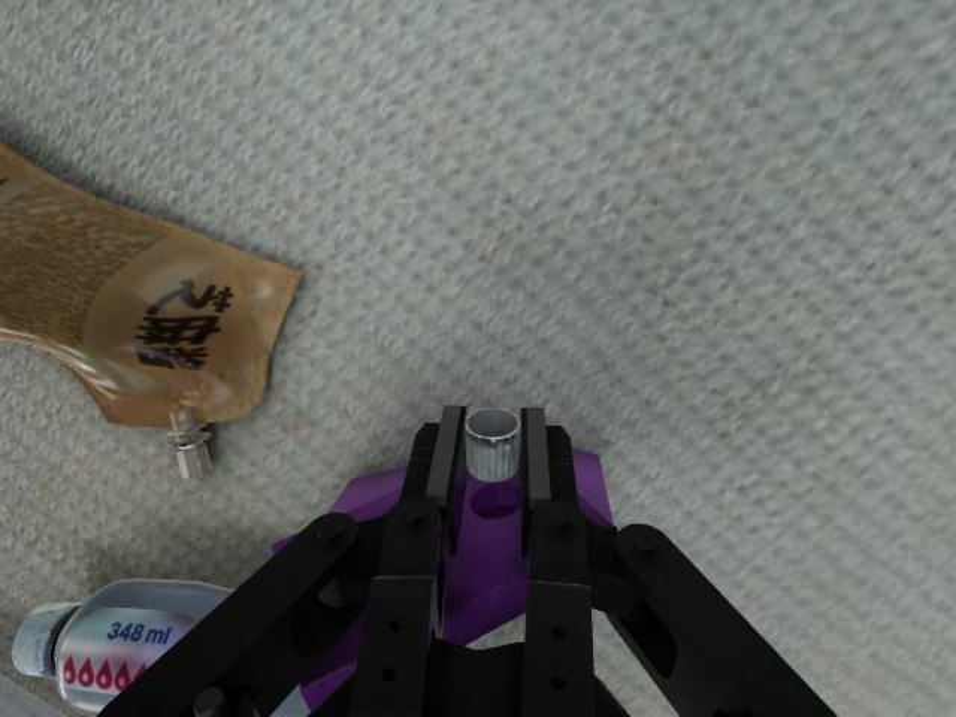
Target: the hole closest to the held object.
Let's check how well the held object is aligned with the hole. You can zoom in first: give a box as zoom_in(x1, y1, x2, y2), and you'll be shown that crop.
zoom_in(390, 410, 570, 590)
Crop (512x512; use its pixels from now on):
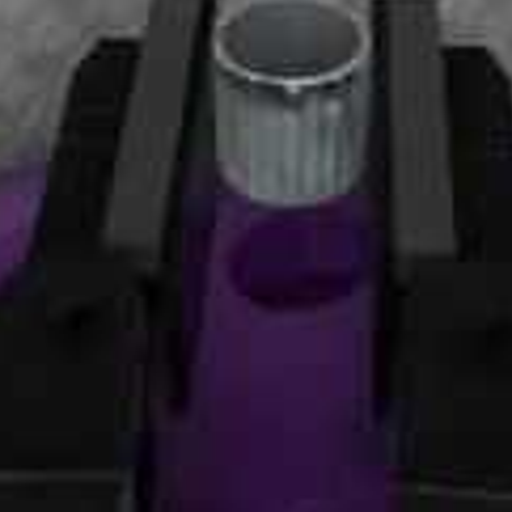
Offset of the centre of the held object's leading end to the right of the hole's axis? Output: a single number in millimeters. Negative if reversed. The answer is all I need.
1.0
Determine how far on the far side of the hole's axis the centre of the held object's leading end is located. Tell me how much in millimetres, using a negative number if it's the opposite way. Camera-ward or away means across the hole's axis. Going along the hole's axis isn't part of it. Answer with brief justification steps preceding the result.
Leading end at x=291, y=164, hole at x=302, y=256
Gap along the axis ≈ 16.1 mm
Pushed straight in, it lands at x=317, y=282
Its miss has a component of 29.5 px nearer to the camera
Scale that way ≈ 6.15 px/mm
Offset = 29.5 / 6.15 = 4.8 mm
Final answer: -4.8
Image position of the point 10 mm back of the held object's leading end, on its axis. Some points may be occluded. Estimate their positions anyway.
x=291, y=85
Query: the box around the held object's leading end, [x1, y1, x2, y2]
[217, 119, 365, 212]
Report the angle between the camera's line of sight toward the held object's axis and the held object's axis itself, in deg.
52
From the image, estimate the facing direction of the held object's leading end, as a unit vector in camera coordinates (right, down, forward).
[0.02, 0.88, 0.47]
